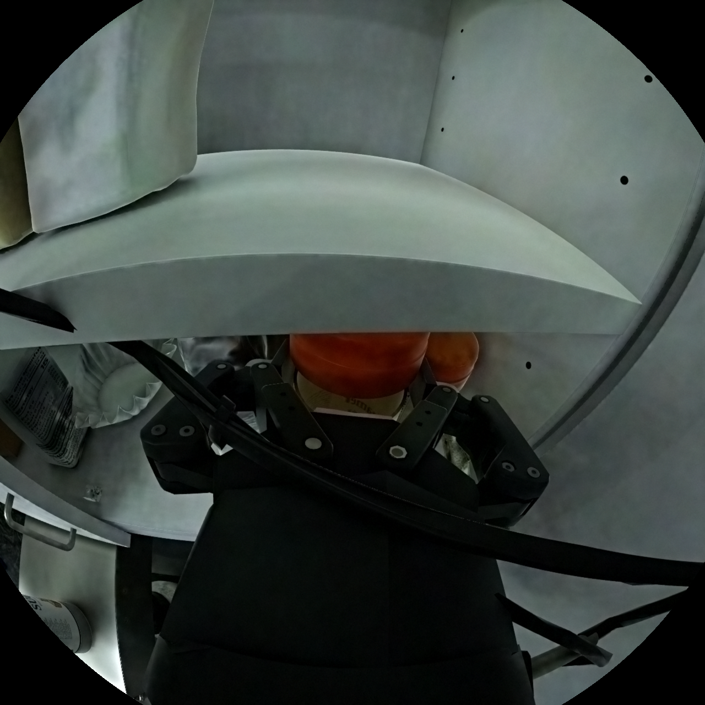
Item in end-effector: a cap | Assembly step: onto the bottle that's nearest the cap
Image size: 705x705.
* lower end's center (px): (355, 350)
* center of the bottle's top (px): (351, 378)
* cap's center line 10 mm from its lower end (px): (358, 336)
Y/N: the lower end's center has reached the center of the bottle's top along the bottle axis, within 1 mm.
no
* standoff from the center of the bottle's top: 16.3 mm
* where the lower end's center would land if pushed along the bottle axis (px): (351, 369)
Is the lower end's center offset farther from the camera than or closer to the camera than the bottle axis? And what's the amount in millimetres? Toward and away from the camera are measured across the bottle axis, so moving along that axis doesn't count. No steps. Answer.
6.9 mm farther
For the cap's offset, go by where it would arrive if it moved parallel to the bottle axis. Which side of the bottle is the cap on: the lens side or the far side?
the far side
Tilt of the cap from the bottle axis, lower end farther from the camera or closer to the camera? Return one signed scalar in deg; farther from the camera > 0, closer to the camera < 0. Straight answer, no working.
-7
